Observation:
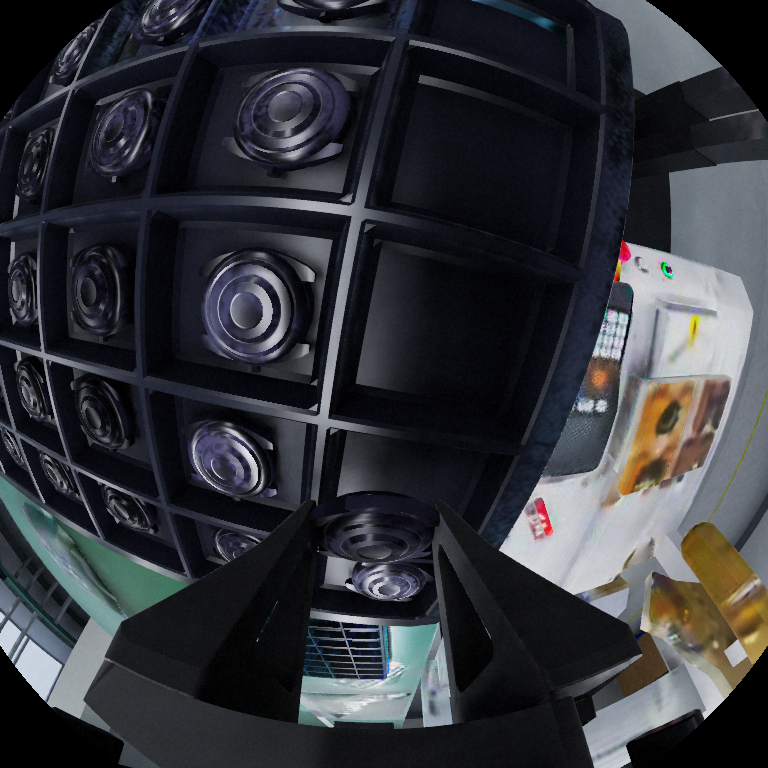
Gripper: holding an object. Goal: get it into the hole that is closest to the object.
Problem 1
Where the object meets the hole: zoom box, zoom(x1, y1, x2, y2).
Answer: zoom(110, 260, 550, 700)
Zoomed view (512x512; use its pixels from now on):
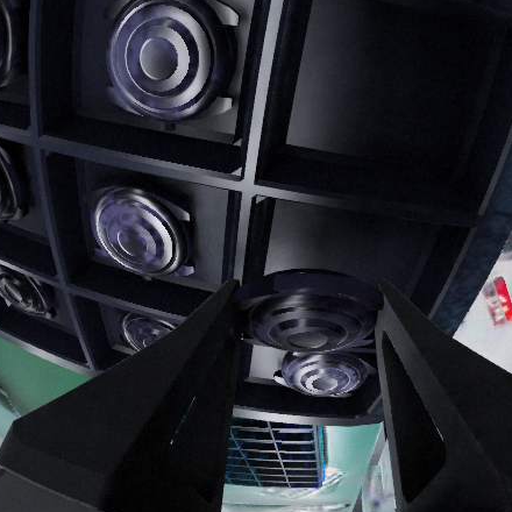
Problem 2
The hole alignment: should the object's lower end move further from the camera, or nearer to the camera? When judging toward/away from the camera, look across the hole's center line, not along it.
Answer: Further
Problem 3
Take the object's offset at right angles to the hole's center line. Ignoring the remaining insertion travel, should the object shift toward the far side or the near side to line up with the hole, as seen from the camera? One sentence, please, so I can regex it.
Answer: It should shift toward the far side.
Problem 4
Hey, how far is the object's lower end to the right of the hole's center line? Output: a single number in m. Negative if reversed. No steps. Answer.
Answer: -0.013
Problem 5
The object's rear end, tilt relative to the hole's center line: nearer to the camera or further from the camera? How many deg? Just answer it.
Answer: Further, 15°
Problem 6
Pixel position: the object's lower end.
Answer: [308, 302]
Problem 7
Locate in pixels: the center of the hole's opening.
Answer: [348, 290]
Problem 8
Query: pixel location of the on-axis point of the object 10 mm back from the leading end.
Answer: [308, 332]
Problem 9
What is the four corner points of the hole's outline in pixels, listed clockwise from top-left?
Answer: [253, 194], [476, 227], [413, 349], [237, 332]
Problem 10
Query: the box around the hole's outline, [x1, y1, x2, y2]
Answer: [237, 194, 476, 349]
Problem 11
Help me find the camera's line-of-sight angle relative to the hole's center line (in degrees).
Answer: 44°
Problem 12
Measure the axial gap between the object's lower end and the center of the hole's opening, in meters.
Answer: 0.009 m
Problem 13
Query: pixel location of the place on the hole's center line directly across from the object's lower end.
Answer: [350, 310]
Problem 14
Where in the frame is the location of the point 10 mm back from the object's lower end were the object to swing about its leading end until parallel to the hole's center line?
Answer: [308, 327]
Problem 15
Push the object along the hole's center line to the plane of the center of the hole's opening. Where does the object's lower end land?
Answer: [308, 281]
